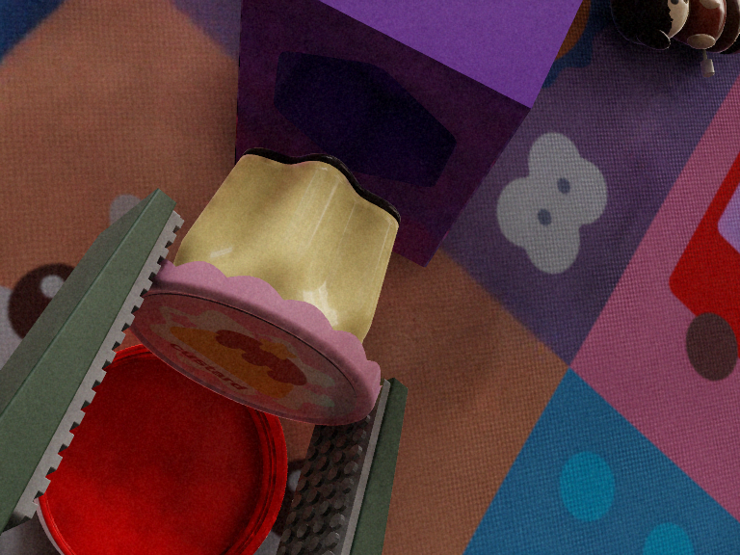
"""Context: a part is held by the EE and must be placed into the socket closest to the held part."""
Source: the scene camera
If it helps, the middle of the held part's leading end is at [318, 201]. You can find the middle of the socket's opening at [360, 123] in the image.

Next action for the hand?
Swing the part's back end 3° to the left and 7° further from the camera, pivoting on its leading end. Then slide it straight in.
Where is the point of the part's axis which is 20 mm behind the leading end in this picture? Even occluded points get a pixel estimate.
[285, 272]
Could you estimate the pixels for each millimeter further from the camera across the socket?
2.0
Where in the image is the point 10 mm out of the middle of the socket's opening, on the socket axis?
[342, 156]
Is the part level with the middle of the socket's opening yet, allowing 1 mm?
No
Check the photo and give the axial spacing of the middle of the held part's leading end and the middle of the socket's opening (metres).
0.023 m
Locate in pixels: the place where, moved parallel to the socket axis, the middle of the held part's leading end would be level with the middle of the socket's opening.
[362, 122]
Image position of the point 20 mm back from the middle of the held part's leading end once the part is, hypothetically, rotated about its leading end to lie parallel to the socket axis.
[278, 273]
